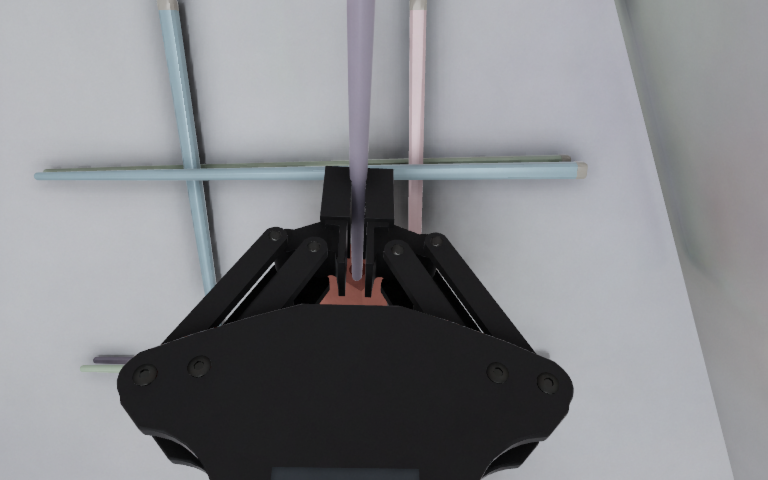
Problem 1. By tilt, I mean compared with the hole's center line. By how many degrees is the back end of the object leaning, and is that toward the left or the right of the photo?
4°, toward the right.
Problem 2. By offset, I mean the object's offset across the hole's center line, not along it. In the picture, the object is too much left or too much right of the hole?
Too much left
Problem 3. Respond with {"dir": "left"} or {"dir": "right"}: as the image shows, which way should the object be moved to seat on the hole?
{"dir": "right"}
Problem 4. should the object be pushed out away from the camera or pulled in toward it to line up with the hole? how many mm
pushed out away from the camera, 5.4 mm
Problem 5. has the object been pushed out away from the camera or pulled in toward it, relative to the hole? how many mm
pulled in toward the camera, 5.4 mm
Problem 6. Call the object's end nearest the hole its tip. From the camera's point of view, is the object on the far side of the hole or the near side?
The near side
